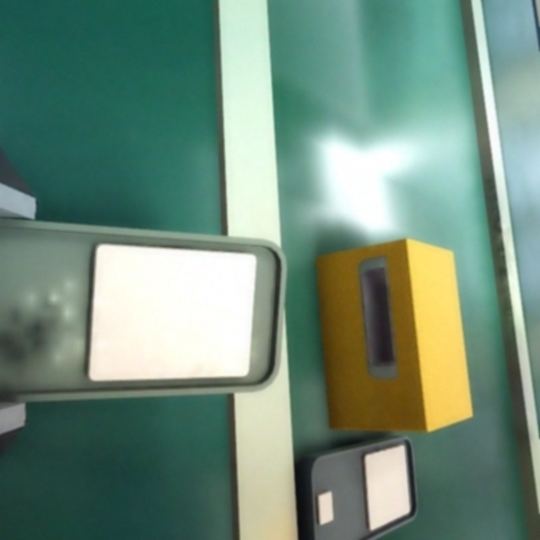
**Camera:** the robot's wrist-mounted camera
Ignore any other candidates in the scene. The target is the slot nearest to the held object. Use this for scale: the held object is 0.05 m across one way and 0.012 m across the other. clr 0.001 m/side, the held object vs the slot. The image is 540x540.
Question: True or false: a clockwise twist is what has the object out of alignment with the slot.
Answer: True
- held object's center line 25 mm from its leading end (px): (206, 312)
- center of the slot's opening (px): (377, 317)
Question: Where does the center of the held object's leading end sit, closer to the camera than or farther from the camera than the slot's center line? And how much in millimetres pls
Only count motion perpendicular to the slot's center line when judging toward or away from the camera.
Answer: 24.5 mm closer
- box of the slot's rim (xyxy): [362, 267, 394, 366]
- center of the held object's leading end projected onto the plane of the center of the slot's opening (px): (421, 319)
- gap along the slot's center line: 118.0 mm
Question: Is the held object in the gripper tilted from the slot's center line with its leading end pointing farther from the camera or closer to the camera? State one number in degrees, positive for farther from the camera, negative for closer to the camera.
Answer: -27
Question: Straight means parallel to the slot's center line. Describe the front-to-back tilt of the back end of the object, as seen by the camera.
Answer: Leaning away from the camera
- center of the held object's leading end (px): (276, 314)
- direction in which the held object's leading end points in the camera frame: [0.91, 0.05, 0.41]
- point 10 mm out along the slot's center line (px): (368, 316)
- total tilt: 27°
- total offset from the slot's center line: 24.5 mm
